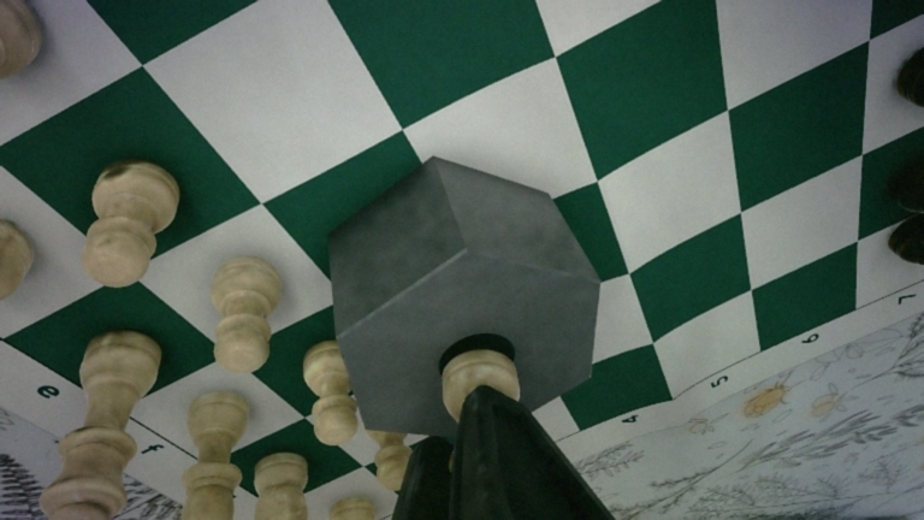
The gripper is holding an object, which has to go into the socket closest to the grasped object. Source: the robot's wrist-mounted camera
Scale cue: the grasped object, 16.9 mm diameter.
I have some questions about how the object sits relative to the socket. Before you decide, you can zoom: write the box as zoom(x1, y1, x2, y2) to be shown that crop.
zoom(410, 310, 540, 440)
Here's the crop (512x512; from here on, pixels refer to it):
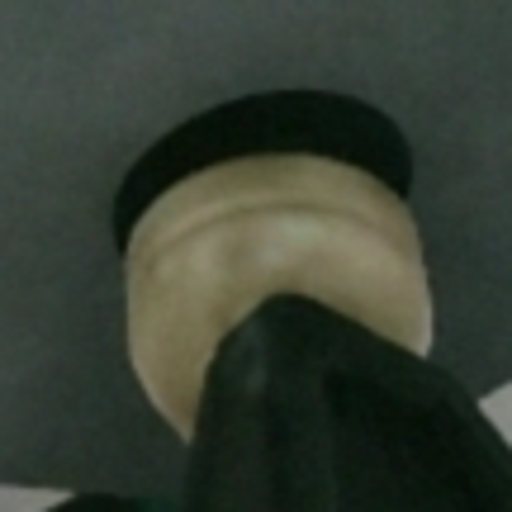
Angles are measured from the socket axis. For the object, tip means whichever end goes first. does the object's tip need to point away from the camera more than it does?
no
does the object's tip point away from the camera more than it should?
yes
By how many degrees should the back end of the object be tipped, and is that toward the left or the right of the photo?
8°, toward the right.
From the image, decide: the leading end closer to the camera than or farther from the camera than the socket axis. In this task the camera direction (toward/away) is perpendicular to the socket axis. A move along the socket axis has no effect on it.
farther
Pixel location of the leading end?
[272, 256]
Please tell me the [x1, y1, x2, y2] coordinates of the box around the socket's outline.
[111, 90, 411, 299]
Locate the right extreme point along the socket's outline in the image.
[411, 151]
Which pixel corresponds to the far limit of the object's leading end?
[300, 353]
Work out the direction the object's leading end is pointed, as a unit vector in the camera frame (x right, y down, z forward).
[-0.05, -0.57, 0.82]
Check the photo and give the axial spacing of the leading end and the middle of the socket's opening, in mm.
2.2 mm
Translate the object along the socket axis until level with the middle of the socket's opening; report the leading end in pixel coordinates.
[263, 226]
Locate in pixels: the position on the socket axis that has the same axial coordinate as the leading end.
[272, 228]
